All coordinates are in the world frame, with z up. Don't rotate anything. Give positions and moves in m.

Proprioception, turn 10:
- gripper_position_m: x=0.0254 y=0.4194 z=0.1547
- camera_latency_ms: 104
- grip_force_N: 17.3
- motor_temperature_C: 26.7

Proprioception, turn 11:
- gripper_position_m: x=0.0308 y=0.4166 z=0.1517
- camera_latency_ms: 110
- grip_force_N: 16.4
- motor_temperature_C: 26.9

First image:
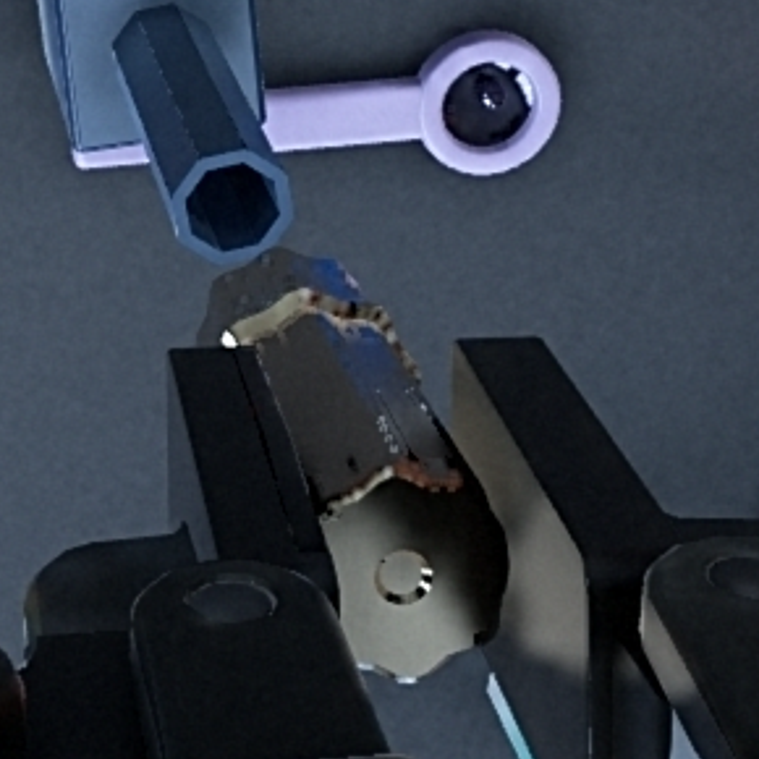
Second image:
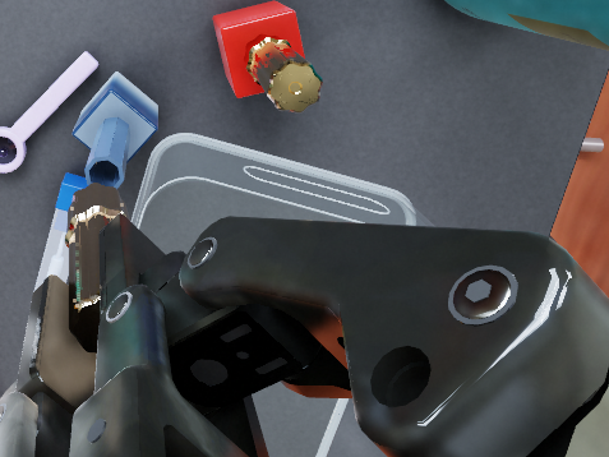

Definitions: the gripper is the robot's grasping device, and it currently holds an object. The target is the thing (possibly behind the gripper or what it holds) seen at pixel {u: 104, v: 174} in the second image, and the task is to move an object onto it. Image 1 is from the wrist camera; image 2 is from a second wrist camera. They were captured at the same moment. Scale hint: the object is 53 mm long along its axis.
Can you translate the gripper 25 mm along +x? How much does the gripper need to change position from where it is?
x=0.0250 y=0.0000 z=0.0000
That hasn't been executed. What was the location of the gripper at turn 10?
x=0.0254 y=0.4194 z=0.1547
